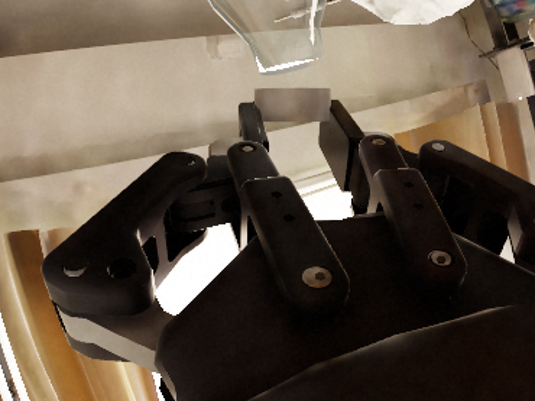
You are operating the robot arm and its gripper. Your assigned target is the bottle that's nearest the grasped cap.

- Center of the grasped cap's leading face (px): [292, 89]
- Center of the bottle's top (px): [292, 65]
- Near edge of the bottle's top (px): [291, 59]
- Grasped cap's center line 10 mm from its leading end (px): [292, 115]
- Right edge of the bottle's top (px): [325, 57]
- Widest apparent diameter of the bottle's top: 67 px
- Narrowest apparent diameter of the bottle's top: 12 px
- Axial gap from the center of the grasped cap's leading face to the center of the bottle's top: 8 mm
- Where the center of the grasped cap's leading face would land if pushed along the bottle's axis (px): [287, 70]
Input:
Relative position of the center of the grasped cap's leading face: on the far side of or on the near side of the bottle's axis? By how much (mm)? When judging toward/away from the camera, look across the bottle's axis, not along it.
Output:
Unclear from this view: somewhere between 2 mm to the far side and 15 mm to the far side. I'd look again from closer, or from another side.
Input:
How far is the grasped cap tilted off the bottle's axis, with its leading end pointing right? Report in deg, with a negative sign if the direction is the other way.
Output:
13.9
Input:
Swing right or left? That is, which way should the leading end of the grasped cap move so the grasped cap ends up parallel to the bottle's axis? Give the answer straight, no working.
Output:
Left
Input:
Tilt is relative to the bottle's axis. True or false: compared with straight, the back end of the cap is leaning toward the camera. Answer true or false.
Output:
false
